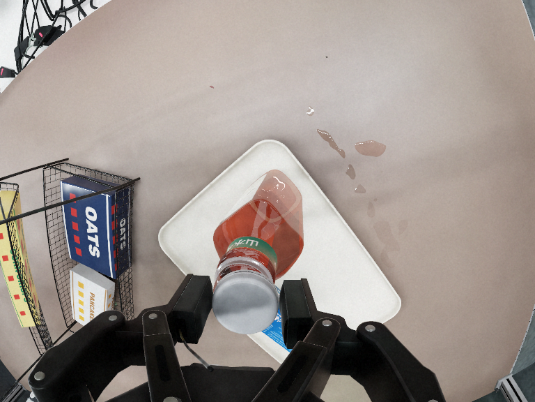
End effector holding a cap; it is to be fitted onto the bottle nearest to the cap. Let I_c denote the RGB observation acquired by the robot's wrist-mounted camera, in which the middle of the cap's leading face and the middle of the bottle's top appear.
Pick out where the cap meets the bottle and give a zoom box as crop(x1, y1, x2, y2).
crop(190, 230, 300, 340)
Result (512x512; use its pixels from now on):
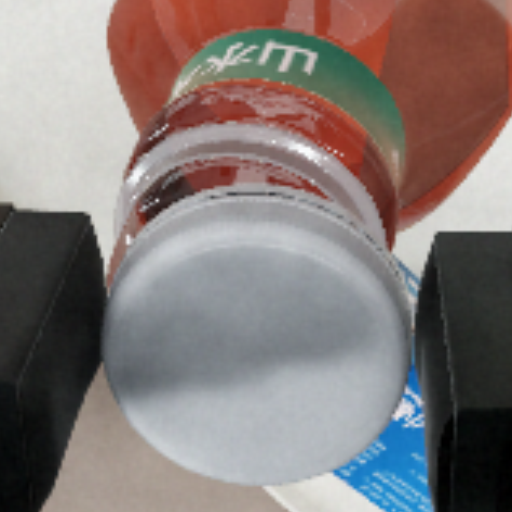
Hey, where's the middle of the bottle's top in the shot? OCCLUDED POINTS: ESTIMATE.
[229, 302]
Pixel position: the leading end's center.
[260, 322]
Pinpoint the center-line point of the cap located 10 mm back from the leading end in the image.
[254, 358]
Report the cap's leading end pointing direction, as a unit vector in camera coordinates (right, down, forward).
[0.00, -0.12, 0.99]
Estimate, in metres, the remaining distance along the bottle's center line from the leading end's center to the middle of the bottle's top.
0.007 m
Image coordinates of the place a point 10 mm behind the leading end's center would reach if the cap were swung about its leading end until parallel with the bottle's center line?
[246, 368]
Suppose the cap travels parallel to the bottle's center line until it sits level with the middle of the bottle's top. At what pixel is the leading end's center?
[268, 294]
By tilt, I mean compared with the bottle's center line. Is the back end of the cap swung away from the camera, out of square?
No
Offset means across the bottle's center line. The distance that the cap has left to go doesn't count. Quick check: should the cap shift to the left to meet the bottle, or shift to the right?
It should shift to the left.
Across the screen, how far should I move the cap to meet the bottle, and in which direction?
5 mm to the left
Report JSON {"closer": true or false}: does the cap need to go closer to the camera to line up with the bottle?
{"closer": false}
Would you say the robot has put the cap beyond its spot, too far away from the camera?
No
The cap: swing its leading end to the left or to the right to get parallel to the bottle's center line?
Right
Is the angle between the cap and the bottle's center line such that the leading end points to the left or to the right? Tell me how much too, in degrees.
3° left
